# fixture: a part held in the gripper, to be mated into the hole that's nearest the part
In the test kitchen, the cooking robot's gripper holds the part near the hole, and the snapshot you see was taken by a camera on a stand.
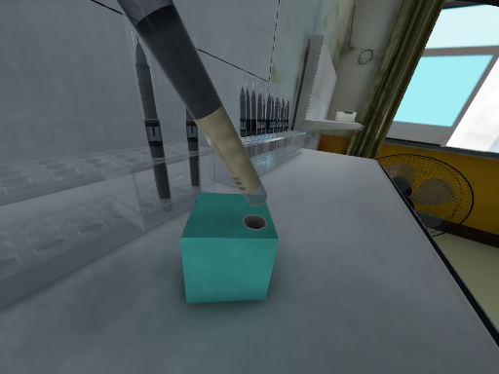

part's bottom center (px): [258, 200]
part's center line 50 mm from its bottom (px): [194, 86]
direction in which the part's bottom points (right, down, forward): [0.38, 0.66, 0.65]
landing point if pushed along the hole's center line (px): [255, 221]
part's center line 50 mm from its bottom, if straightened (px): [277, 71]

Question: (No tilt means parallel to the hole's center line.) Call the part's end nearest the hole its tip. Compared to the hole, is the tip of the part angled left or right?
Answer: Right.

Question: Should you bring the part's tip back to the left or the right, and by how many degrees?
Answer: The left, 25°

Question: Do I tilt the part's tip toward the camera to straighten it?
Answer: Yes.
